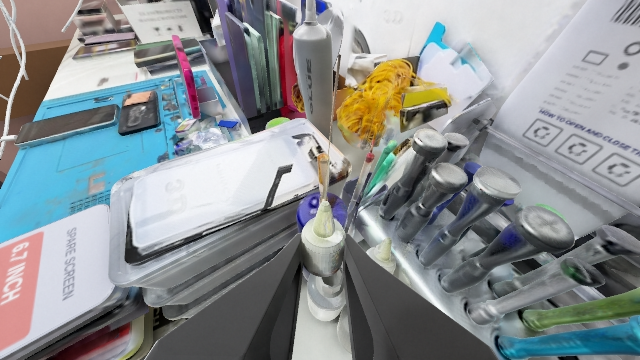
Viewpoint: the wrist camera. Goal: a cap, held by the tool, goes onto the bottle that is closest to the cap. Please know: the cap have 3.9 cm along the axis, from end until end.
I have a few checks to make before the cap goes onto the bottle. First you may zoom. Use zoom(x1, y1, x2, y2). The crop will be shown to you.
zoom(240, 190, 390, 340)
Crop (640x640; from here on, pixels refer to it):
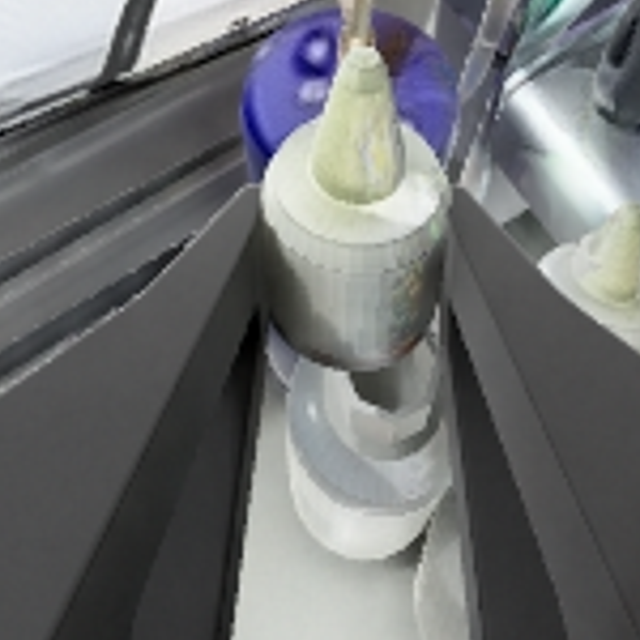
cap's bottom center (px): (350, 291)
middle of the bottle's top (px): (388, 362)
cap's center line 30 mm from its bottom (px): (354, 117)
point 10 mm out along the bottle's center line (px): (391, 344)
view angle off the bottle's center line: 15 degrees
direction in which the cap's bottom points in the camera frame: [-0.01, 0.85, 0.53]
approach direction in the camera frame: [0.00, 0.64, 0.77]
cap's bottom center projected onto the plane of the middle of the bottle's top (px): (348, 372)

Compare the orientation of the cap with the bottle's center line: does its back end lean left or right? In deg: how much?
right, 1 degree

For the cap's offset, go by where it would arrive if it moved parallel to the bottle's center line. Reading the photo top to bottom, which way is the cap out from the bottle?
Toward the bottom

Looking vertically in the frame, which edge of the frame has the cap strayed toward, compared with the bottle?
The bottom edge

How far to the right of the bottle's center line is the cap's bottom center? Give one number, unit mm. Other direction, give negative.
-6.7

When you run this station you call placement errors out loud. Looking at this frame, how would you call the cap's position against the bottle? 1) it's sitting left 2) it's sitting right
1

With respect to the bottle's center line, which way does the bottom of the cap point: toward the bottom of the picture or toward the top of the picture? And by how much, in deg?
down, 19 degrees

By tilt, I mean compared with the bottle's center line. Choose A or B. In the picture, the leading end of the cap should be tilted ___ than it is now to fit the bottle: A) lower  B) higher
B
